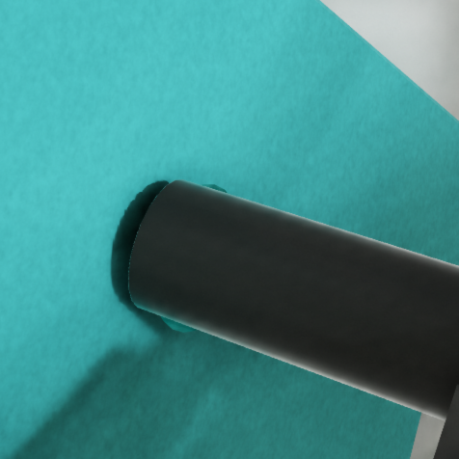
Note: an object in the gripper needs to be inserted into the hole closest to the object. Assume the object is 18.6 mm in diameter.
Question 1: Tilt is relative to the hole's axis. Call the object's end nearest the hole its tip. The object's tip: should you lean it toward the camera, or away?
away
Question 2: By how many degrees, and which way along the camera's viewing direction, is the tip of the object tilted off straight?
13.7° toward the camera
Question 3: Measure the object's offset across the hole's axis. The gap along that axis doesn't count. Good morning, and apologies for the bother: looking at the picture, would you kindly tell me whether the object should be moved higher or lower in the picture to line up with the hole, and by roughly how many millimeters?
Lower, by 0.8 mm
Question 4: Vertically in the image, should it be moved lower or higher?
Lower
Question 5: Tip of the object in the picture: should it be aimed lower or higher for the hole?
lower
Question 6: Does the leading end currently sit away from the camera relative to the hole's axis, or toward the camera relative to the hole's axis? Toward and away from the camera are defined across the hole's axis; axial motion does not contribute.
toward
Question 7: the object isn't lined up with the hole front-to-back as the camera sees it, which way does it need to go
back, away from the camera
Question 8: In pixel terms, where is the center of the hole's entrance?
(199, 258)
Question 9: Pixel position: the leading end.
(161, 243)
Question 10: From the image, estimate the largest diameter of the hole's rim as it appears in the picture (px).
151 px
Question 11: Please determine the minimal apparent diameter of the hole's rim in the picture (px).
85 px
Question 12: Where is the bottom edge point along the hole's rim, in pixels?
(181, 332)
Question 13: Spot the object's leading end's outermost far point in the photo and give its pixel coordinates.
(186, 248)
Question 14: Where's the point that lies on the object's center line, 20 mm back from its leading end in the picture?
(294, 289)
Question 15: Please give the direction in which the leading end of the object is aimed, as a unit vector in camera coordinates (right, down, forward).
[-0.88, -0.26, 0.40]
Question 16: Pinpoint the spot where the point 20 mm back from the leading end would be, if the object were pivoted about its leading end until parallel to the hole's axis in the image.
(283, 273)
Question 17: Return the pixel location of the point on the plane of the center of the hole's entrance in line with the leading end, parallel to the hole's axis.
(146, 240)
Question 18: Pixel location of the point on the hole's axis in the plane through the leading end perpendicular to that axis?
(213, 261)
